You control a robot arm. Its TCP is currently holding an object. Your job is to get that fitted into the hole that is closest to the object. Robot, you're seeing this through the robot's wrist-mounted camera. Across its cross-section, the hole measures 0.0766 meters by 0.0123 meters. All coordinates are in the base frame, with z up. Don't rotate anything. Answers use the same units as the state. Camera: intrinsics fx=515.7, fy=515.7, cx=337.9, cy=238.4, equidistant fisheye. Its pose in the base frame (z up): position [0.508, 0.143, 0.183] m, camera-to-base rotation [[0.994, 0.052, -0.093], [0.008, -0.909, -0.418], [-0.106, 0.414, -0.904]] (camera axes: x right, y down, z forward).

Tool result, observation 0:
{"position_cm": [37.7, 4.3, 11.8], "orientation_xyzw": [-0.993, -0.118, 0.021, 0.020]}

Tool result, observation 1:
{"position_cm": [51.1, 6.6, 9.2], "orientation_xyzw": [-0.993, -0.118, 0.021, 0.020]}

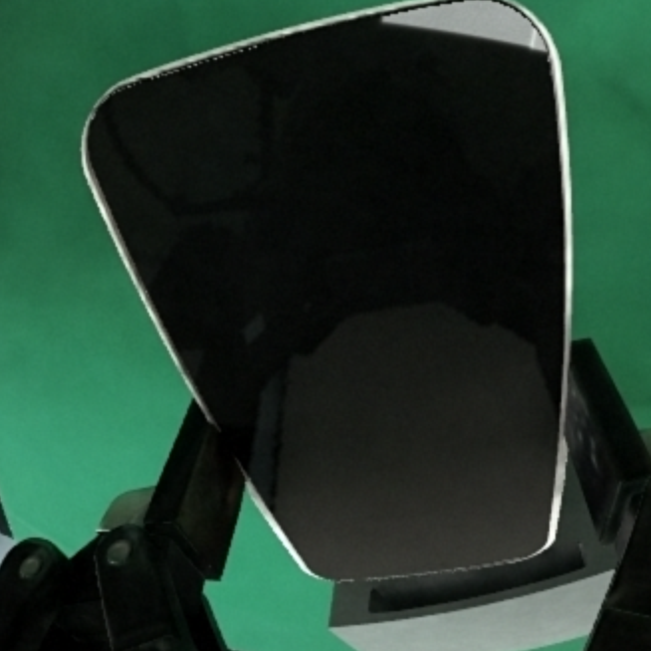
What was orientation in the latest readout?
[-0.993, -0.118, 0.021, 0.020]
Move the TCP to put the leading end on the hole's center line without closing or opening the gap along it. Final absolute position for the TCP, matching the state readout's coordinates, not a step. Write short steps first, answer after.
Now at [51.1, 6.6, 9.2]
Move by [0.7, 0.4, -0.1]
x: 51.1 + 0.7 = 51.8
y: 6.6 + 0.4 = 7.0
z: 9.2 - 0.1 = 9.1
Answer: [51.8, 7.0, 9.1]
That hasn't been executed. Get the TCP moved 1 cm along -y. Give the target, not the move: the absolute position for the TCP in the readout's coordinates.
[51.1, 5.6, 9.2]
